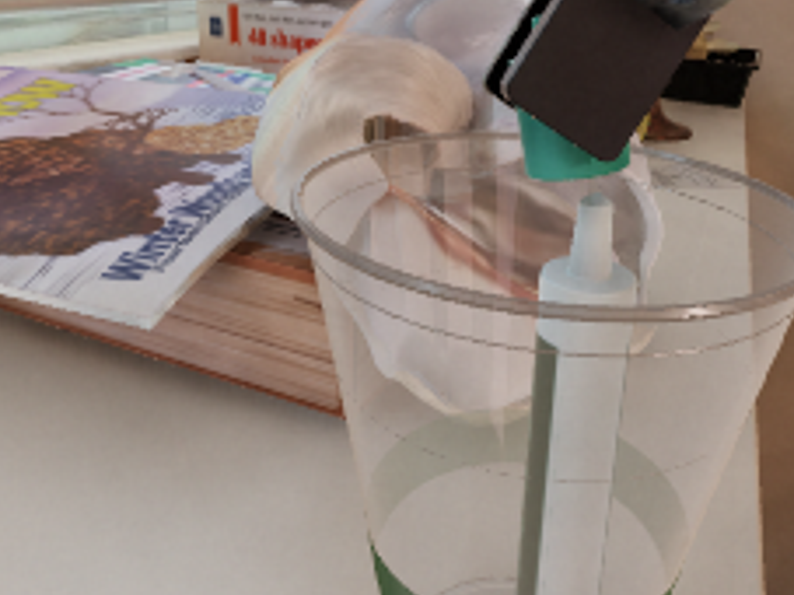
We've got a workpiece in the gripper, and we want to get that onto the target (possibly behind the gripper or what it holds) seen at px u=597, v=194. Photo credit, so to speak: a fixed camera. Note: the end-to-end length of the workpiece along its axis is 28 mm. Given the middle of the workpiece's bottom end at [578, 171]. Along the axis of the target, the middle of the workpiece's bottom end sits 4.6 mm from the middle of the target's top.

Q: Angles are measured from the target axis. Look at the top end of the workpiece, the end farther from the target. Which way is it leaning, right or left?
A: Left

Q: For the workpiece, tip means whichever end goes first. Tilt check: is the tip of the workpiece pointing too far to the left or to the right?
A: right

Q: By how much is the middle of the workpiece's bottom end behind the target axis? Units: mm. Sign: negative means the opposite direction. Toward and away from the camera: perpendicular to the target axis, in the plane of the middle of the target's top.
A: -2.3

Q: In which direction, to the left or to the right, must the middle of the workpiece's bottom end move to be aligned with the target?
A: right

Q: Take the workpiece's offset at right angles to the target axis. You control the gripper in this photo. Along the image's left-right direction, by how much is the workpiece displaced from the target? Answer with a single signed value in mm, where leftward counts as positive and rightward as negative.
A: +3.8 mm

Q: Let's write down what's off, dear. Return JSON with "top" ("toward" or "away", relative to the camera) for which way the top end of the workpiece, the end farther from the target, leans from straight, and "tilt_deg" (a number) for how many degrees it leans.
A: {"top": "away", "tilt_deg": 6}

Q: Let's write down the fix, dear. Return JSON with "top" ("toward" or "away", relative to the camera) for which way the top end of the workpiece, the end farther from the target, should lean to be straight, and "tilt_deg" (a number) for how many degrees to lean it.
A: {"top": "toward", "tilt_deg": 6}

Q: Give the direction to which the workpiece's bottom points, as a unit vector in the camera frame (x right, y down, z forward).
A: [0.13, 0.98, 0.17]

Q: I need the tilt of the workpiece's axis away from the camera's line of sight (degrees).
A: 80°

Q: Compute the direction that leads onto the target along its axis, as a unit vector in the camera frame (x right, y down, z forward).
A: [-0.07, 0.95, 0.30]

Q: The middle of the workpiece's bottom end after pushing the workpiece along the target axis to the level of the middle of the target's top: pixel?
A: [575, 196]

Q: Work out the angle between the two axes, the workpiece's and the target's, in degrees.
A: 13°
